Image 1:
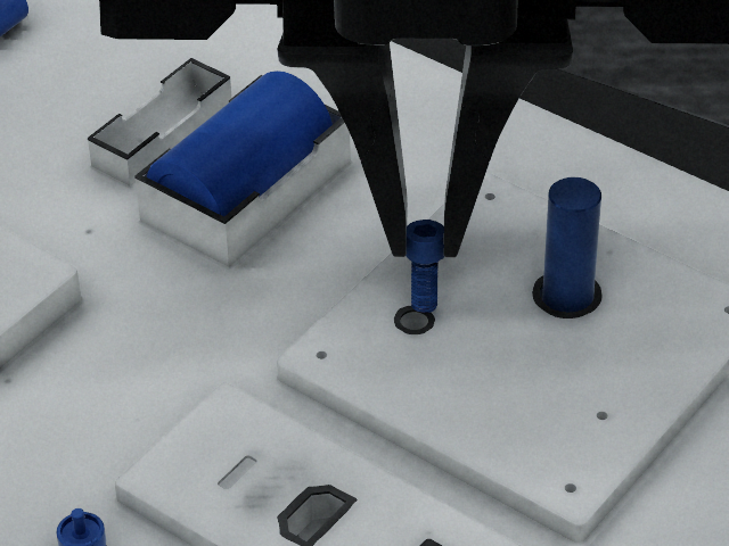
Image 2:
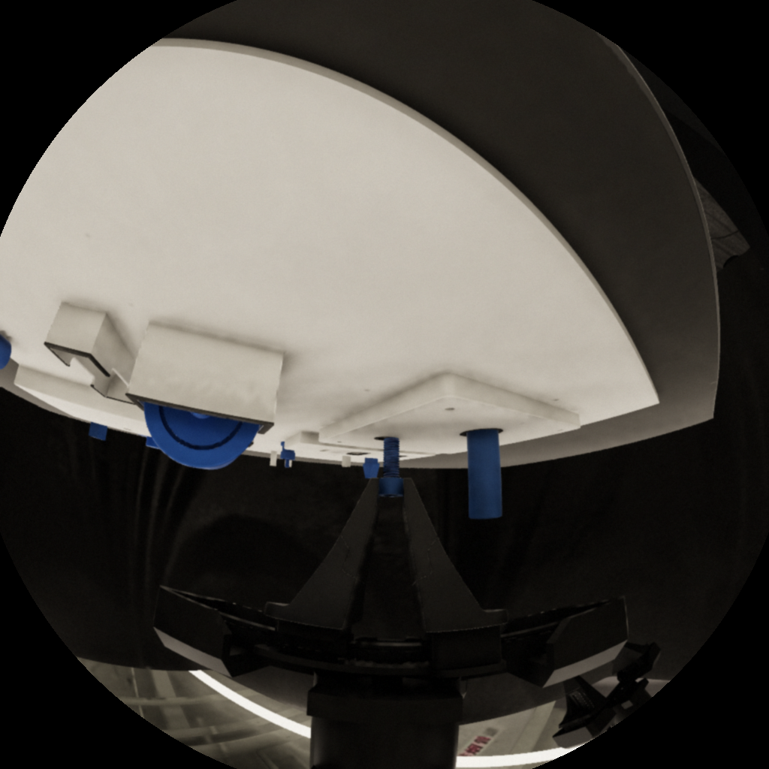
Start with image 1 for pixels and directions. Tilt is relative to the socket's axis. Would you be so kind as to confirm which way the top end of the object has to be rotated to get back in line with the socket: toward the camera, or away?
Toward
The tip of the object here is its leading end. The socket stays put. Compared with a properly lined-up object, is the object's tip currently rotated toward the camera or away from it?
The tip is rotated 8° toward the camera.
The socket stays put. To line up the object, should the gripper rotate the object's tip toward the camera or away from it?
Rotate the tip 8° away from the camera.
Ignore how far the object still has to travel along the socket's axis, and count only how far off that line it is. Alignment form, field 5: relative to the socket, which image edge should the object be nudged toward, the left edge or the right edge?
Left edge
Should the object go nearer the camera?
Yes
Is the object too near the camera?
No
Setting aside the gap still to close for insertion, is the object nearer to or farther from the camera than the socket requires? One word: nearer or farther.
farther
